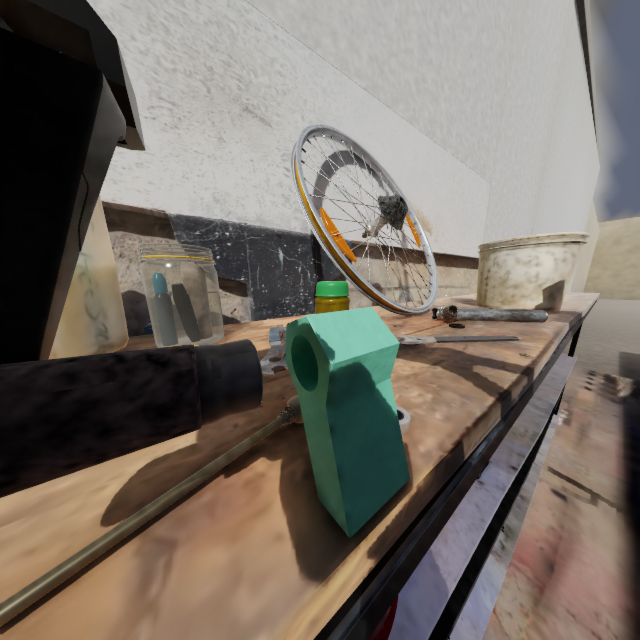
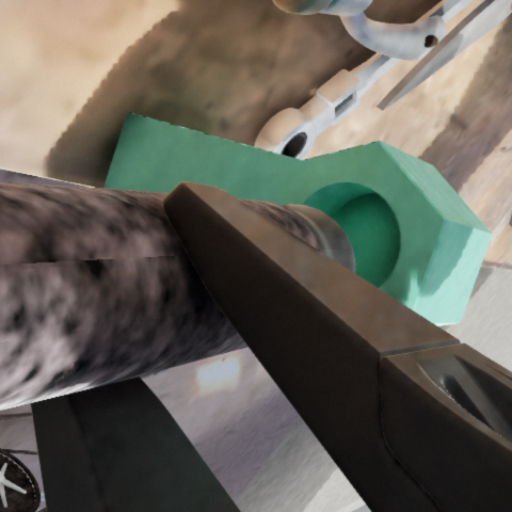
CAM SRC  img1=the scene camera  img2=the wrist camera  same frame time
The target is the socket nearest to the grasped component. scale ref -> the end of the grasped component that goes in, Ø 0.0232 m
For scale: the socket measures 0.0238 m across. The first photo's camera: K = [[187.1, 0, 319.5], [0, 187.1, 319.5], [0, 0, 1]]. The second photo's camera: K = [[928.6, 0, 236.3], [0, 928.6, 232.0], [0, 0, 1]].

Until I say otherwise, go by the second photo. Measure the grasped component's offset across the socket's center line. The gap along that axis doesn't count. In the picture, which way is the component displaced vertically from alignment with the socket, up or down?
Down
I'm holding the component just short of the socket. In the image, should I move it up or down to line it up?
up
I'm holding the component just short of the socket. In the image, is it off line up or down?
down
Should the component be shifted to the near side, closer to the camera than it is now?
No
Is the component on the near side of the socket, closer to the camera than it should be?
Yes
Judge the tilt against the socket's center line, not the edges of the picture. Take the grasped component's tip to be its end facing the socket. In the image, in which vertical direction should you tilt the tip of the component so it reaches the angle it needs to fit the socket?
Down
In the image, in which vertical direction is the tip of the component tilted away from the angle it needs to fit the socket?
Up
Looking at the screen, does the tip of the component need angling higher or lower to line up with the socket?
Lower
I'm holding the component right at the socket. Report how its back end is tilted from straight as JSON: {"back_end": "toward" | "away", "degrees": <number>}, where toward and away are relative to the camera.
{"back_end": "toward", "degrees": 2}
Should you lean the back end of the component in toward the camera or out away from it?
away
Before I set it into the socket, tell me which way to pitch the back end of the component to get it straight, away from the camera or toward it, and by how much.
Away from the camera by 2°
